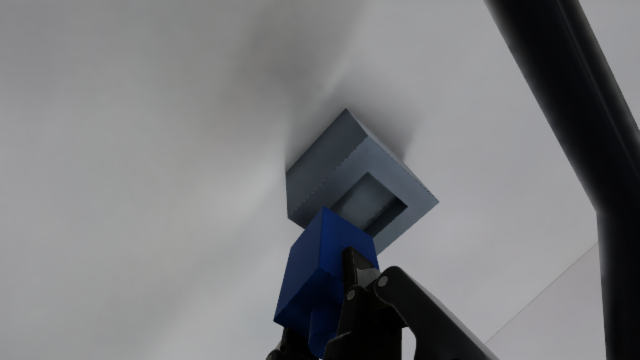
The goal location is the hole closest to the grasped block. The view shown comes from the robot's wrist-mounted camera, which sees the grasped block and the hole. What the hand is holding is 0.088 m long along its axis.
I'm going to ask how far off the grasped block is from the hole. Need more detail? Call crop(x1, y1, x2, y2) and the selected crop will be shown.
crop(190, 40, 510, 360)
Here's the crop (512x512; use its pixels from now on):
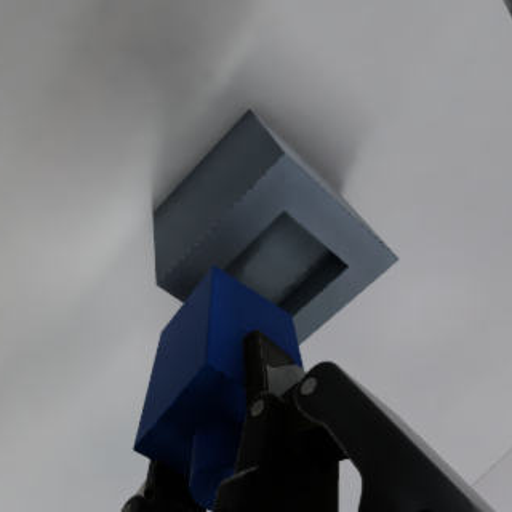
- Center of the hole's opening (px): (281, 273)
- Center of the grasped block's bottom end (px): (225, 324)
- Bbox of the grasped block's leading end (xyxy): [160, 264, 292, 378]
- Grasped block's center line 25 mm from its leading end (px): (224, 357)
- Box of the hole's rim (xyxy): [210, 210, 349, 329]
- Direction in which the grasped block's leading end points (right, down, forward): [0.05, -0.36, 0.93]
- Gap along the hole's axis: 2.36 cm
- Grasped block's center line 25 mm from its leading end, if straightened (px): (234, 362)
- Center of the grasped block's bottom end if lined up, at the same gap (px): (294, 301)
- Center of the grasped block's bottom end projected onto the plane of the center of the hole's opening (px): (218, 294)
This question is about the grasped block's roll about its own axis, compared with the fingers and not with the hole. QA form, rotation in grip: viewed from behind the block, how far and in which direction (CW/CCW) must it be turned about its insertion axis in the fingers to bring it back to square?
7.7° CW
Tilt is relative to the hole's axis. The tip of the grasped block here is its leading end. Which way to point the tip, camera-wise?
Toward the camera.
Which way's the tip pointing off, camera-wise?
Away from the camera.
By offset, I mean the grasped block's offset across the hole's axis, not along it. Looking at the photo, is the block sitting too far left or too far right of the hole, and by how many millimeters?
Too far left, 33.8 mm
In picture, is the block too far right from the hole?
No
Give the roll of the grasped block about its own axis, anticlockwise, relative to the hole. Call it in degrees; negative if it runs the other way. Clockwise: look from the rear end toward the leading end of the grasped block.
7.9
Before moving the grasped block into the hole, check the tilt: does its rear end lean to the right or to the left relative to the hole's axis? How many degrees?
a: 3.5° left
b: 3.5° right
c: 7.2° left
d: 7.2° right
c
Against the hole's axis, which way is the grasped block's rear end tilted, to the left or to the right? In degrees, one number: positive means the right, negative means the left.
-7.2
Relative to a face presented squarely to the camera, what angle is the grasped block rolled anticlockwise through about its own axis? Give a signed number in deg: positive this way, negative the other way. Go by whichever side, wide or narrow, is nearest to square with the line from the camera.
-34.3
